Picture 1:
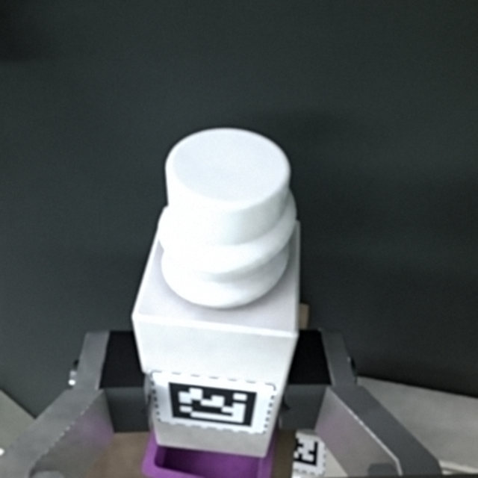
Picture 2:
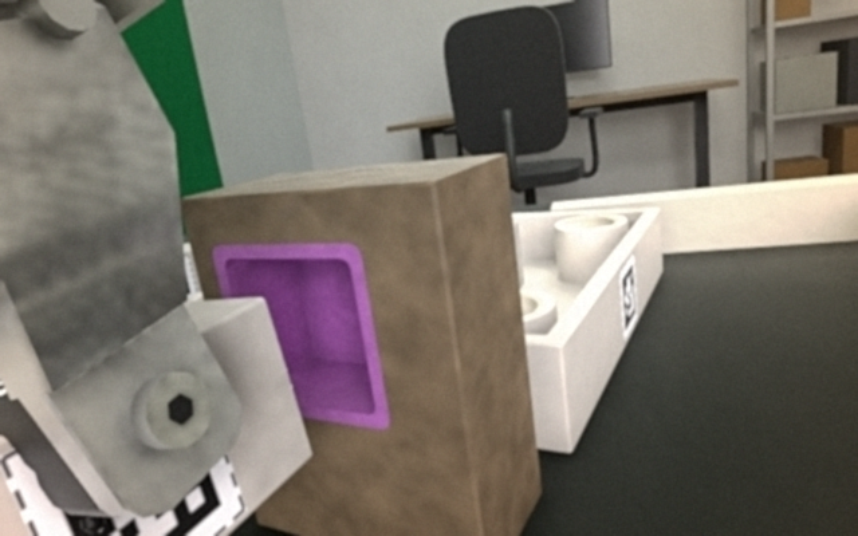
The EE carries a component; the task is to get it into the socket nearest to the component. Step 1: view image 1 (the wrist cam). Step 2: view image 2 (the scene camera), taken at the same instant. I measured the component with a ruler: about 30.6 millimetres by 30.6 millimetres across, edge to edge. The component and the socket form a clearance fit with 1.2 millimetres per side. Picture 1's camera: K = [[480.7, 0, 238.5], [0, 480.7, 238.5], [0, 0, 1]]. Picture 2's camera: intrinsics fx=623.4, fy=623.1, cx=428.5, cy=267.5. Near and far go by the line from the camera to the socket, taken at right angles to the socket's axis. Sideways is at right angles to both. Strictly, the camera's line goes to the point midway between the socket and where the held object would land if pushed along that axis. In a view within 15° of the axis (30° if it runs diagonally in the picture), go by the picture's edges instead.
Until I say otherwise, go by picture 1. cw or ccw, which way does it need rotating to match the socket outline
cw
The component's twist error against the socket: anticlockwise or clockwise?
The twist error is anticlockwise.
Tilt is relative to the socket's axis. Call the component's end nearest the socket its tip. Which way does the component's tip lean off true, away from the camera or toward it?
Toward
